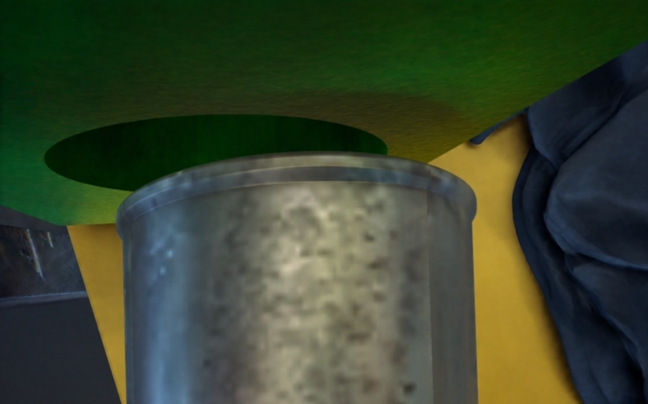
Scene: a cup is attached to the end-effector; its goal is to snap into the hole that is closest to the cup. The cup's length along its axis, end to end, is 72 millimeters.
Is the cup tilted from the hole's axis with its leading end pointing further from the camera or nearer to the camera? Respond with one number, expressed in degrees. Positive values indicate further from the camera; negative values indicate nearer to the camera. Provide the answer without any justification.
10
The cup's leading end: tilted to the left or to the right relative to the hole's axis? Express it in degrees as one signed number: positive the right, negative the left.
2
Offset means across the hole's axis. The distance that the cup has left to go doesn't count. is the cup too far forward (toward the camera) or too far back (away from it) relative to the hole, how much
too far forward, 11.5 mm
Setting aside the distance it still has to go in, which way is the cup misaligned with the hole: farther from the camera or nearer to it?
Nearer
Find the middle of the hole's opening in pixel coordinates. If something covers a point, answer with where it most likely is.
(230, 166)
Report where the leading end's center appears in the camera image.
(303, 222)
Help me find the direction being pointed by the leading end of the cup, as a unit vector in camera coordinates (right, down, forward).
[-0.08, -0.95, 0.31]
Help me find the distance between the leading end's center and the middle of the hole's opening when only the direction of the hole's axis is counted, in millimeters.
14.1
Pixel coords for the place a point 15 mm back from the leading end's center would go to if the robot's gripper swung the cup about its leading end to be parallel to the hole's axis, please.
(308, 301)
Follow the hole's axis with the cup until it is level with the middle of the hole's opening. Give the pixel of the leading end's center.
(298, 150)
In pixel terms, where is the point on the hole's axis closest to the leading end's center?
(233, 232)
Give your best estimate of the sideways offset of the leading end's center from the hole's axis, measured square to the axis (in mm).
17.9
